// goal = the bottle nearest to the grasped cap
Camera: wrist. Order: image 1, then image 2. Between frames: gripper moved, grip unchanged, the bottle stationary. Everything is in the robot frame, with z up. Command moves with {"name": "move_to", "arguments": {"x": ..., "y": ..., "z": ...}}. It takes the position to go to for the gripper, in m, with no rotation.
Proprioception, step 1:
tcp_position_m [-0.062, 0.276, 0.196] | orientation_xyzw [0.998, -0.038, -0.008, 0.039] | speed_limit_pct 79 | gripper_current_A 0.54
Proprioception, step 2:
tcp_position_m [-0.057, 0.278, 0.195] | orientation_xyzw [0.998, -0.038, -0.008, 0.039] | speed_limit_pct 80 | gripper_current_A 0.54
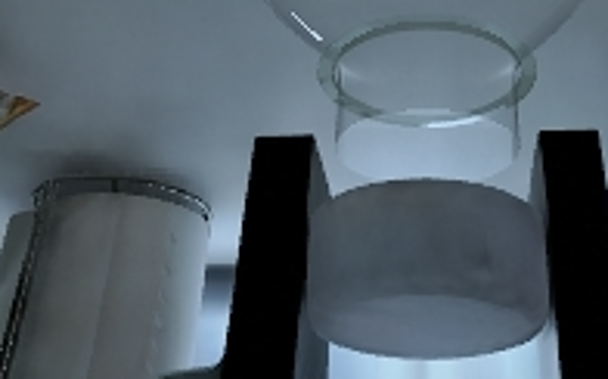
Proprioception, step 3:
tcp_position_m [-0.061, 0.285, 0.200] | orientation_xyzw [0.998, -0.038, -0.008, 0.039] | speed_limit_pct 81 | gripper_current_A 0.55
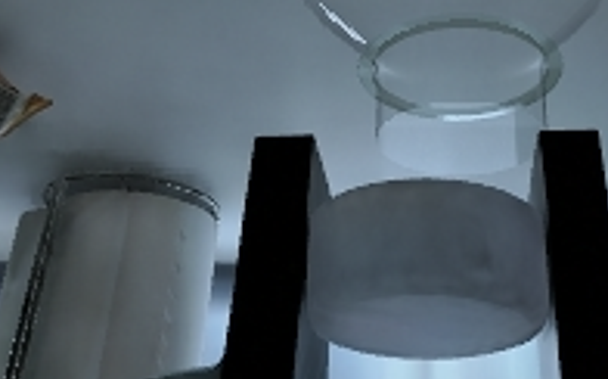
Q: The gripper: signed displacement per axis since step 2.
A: [-0.004, 0.007, 0.005]
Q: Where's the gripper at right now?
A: [-0.061, 0.285, 0.200]
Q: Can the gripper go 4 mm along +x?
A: {"name": "move_to", "arguments": {"x": -0.057, "y": 0.285, "z": 0.200}}
